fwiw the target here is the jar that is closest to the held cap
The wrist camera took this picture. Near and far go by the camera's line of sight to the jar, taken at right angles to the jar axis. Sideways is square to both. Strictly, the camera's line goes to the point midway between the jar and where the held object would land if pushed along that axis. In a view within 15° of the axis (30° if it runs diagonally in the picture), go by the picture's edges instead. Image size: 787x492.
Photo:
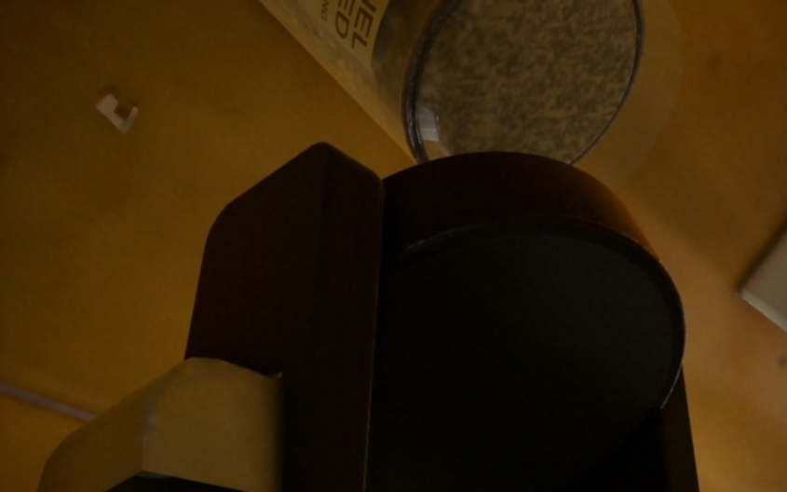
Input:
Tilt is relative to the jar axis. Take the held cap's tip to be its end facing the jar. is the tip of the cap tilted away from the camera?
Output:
yes
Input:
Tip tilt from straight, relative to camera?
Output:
12° away from the camera.
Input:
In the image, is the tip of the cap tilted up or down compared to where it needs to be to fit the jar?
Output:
up
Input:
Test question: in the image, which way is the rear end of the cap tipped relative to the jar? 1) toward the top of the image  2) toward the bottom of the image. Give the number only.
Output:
2
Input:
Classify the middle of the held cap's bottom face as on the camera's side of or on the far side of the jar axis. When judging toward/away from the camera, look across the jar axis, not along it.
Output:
Camera's side
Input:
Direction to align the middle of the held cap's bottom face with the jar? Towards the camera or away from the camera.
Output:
Away
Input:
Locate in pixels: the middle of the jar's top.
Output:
(574, 111)
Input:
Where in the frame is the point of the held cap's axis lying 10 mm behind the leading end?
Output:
(487, 376)
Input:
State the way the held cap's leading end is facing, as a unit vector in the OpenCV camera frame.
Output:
[-0.26, -0.62, 0.74]
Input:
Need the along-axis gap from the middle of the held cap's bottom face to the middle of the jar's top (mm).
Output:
27 mm
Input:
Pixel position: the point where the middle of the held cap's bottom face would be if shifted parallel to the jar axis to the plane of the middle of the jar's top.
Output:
(361, 199)
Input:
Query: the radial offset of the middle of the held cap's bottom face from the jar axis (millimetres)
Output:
34 mm
